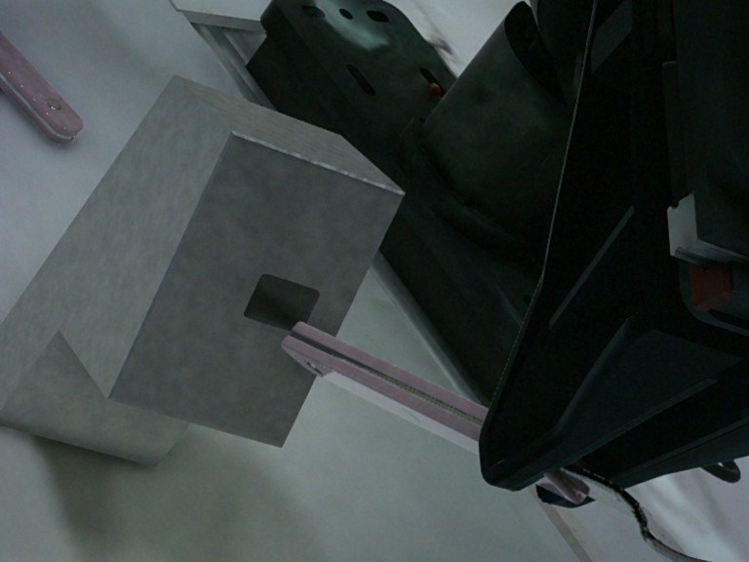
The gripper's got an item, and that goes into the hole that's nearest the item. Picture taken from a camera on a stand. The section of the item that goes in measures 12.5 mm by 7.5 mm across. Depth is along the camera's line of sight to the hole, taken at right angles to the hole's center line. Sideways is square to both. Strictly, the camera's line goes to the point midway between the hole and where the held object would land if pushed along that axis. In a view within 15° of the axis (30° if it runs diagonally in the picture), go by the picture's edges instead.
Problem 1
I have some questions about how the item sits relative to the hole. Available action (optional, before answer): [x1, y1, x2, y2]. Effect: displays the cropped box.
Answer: [160, 170, 460, 470]
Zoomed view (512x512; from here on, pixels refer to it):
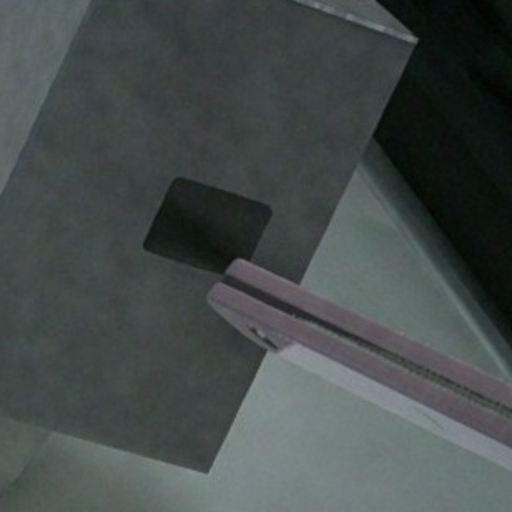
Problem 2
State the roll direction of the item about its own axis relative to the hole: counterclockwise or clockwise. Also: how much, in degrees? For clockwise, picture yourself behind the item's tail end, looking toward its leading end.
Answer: 21 deg clockwise
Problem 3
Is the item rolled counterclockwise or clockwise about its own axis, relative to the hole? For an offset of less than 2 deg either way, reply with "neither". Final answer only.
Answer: clockwise
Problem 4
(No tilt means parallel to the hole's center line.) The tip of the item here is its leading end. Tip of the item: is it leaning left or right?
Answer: Left.
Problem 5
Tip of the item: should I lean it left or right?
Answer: Right.
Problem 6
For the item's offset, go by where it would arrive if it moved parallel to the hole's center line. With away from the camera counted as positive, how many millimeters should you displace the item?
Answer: -1 mm
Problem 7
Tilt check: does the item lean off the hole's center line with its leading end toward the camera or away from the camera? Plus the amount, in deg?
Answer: 5 deg away
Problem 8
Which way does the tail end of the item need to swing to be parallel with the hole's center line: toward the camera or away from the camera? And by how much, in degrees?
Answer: 5 deg away
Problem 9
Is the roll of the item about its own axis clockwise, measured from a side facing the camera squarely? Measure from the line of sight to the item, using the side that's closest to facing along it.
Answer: yes
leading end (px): [238, 296]
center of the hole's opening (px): [208, 228]
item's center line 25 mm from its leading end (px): [323, 338]
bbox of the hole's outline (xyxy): [139, 174, 275, 281]
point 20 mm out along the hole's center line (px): [260, 286]
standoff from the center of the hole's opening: 16 mm
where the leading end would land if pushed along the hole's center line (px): [196, 250]
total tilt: 12 deg
